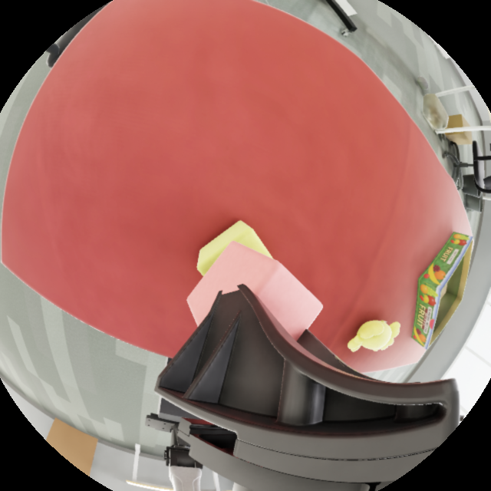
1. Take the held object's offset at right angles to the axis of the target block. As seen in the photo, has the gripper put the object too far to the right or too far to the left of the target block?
It has put it too far to the left.
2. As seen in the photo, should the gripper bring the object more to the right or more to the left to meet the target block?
It should bring it more to the right.
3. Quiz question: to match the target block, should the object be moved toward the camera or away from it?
Toward it
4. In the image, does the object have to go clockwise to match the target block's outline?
Yes.
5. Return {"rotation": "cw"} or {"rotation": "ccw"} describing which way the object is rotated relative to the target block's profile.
{"rotation": "ccw"}
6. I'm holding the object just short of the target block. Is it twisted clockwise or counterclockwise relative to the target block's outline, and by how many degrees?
Counterclockwise, 12.1 degrees.
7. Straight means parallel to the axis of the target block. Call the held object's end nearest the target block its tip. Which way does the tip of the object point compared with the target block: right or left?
Left
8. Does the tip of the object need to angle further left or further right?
Further right
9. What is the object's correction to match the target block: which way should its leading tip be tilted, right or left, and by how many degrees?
Right, 15.7 degrees
